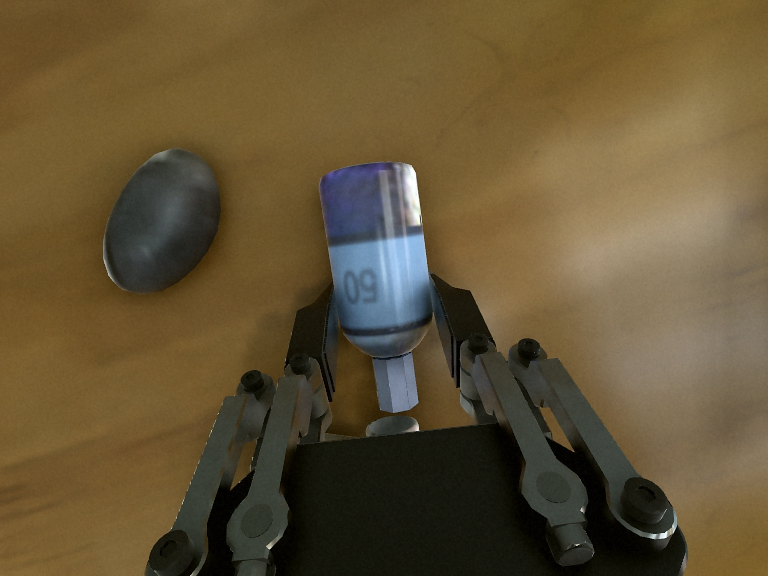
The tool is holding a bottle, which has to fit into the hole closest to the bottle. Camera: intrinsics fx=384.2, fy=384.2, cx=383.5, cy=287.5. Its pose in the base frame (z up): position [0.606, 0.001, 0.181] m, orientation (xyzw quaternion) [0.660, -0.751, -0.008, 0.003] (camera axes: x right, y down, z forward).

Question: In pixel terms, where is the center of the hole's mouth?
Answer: (391, 424)
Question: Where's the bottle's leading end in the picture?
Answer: (398, 403)
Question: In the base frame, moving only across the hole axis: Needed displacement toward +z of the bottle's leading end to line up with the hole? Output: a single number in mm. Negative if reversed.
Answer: 2.9
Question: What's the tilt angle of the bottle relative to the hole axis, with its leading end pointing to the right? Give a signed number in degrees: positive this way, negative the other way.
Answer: 0.5
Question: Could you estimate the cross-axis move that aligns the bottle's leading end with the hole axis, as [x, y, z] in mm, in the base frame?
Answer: [0.0, 3.8, 2.9]
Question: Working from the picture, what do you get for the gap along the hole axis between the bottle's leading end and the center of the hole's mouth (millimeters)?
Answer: 7.6
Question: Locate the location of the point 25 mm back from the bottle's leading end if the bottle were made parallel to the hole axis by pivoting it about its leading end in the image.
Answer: (390, 345)
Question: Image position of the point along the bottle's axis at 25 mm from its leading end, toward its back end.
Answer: (390, 346)
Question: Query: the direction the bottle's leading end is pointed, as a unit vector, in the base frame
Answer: [-0.99, -0.01, -0.12]
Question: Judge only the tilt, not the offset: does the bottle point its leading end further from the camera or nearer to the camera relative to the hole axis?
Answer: further
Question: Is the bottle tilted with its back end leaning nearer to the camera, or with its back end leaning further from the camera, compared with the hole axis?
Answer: nearer
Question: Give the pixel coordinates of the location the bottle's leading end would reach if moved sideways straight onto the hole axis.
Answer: (389, 406)
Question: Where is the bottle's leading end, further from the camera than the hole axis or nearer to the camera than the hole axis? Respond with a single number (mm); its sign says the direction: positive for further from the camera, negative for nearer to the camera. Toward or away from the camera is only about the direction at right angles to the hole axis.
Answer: 2.8
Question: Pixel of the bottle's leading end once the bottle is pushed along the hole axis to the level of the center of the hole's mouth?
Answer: (400, 420)
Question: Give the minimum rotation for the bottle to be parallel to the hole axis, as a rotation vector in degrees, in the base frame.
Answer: [0, 6, 0]
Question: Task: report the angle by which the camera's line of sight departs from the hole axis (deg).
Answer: 68.7
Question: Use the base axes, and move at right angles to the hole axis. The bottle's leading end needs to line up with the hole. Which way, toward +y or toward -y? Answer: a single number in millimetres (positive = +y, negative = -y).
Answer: 3.8
